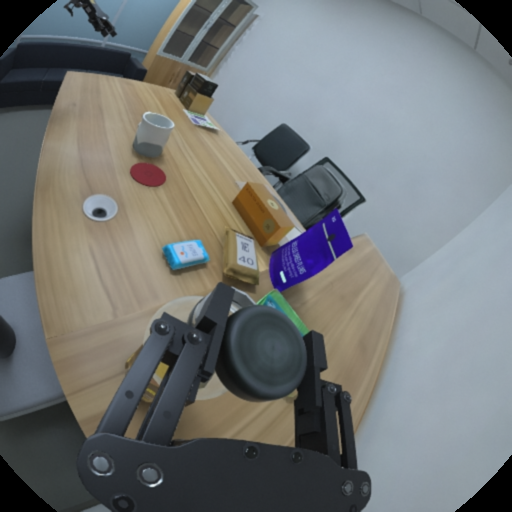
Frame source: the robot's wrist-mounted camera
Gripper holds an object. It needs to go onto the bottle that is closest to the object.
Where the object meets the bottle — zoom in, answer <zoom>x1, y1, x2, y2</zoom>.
<zoom>150, 210, 420, 480</zoom>
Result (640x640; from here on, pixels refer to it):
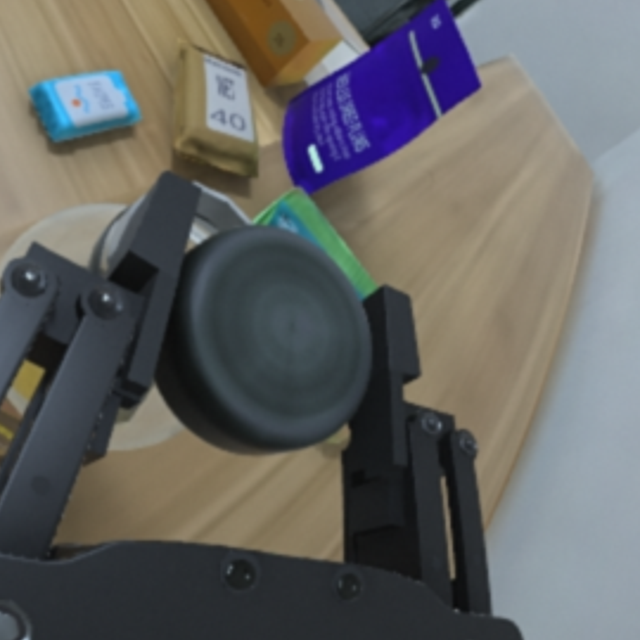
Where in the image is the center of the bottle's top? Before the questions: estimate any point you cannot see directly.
(202, 255)
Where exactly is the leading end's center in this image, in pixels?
(249, 345)
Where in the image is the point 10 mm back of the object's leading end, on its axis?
(282, 331)
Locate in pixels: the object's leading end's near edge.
(162, 401)
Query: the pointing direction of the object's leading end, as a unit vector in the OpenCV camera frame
[-0.54, 0.56, 0.63]
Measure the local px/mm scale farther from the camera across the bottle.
3.8
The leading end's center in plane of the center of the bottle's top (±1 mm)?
No
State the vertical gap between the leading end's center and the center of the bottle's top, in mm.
8.7 mm
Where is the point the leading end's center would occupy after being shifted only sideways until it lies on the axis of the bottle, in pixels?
(224, 239)
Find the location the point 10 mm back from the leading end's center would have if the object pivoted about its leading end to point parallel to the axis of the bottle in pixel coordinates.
(283, 330)
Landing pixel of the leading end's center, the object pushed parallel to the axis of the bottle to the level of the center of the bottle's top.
(224, 356)
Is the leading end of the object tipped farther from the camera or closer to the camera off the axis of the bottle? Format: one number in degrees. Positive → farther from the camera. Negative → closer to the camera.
+2.1
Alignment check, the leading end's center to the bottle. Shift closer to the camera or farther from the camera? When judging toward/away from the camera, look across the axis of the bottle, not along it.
Farther
